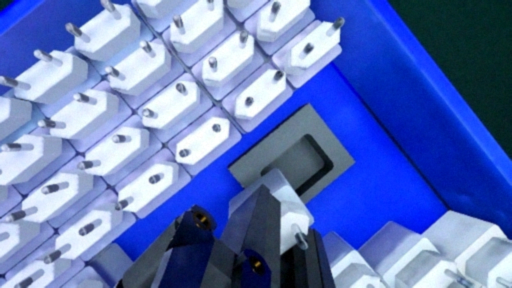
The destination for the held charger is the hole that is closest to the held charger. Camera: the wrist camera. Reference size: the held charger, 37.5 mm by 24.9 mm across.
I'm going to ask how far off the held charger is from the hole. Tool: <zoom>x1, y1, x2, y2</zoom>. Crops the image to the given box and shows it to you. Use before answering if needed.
<zoom>150, 58, 380, 288</zoom>
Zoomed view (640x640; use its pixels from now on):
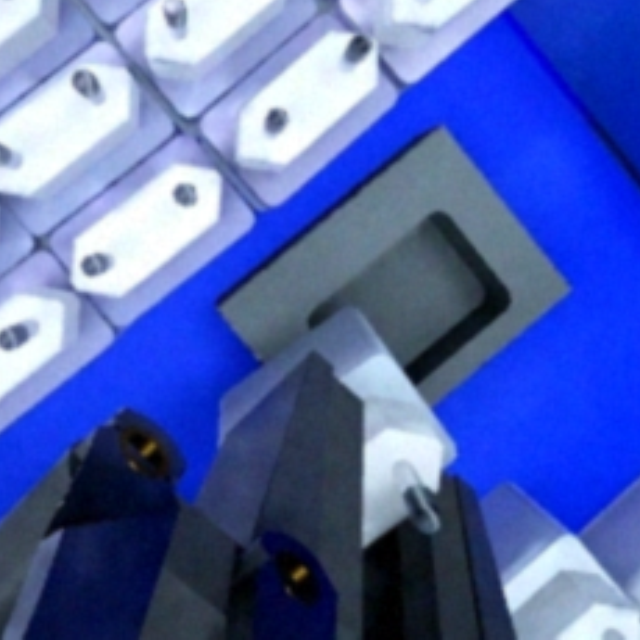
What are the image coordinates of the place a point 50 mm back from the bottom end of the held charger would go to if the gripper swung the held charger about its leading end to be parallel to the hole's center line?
(349, 446)
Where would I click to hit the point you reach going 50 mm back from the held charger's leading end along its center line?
(344, 480)
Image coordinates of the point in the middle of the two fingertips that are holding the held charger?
(349, 472)
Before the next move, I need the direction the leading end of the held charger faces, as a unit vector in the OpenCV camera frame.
[-0.07, -0.13, 0.99]
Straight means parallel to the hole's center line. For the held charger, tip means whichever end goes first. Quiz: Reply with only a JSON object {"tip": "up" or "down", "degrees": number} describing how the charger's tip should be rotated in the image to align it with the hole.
{"tip": "down", "degrees": 7}
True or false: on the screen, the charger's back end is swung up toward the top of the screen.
False
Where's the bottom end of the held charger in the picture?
(315, 393)
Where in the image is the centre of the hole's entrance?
(410, 310)
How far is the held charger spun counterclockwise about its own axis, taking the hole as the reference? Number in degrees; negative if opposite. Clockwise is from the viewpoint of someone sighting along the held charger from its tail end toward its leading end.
-3
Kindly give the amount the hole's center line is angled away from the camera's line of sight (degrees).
13°
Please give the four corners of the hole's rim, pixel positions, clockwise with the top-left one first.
(301, 319), (440, 204), (517, 301), (379, 416)
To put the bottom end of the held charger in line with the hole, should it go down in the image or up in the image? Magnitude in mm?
Up, 18 mm
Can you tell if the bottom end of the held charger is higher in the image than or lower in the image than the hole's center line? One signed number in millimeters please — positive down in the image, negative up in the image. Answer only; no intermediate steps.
18
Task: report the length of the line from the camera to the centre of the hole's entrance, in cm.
20.9 cm
